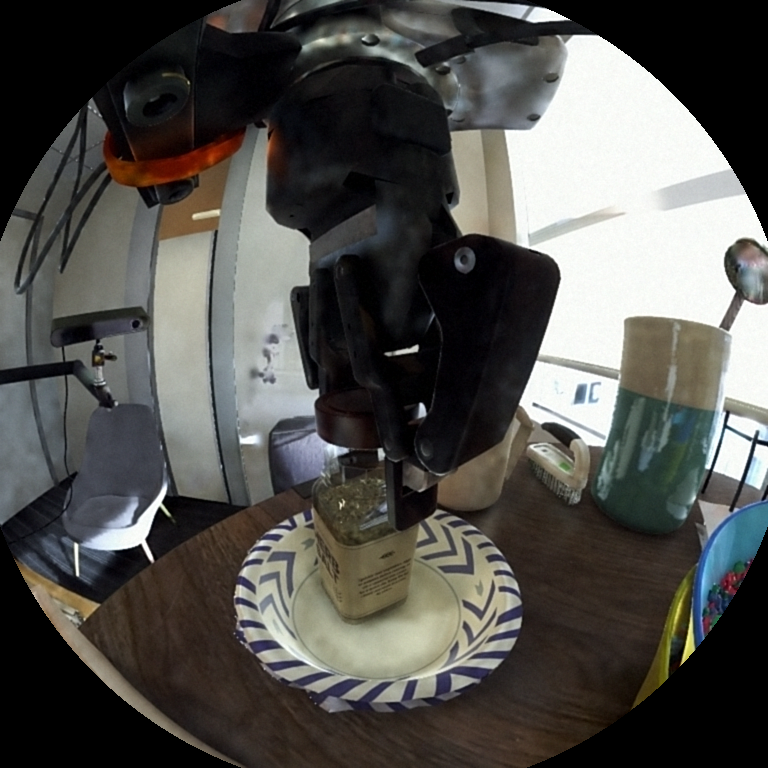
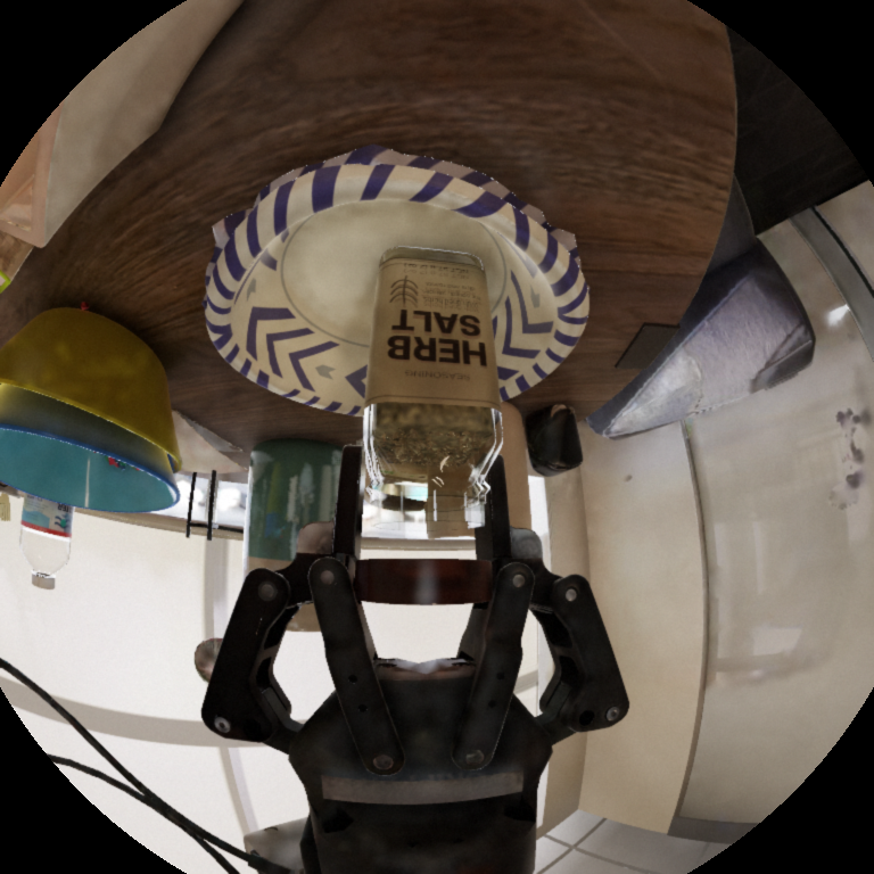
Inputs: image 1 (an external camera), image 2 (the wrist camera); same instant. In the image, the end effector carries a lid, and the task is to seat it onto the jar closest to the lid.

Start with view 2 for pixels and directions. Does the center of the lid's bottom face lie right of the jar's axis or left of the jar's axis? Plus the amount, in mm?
1.8 mm left

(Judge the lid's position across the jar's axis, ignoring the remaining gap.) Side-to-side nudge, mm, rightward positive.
1.8 mm

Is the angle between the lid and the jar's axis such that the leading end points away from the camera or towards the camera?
away

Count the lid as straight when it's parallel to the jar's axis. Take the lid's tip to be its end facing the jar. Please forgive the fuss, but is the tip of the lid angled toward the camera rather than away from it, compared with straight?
No
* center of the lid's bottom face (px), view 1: [367, 426]
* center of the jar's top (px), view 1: [365, 450]
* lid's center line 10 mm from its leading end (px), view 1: [366, 404]
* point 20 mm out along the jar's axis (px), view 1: [366, 406]
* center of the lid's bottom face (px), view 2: [423, 563]
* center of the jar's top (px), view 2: [428, 526]
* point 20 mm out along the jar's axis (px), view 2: [429, 588]
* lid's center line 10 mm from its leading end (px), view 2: [423, 594]
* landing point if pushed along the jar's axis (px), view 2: [423, 526]
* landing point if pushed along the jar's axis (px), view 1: [367, 451]

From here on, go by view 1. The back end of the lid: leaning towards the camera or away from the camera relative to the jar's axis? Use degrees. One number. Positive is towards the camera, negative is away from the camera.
+3.2

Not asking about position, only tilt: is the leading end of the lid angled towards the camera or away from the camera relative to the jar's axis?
away
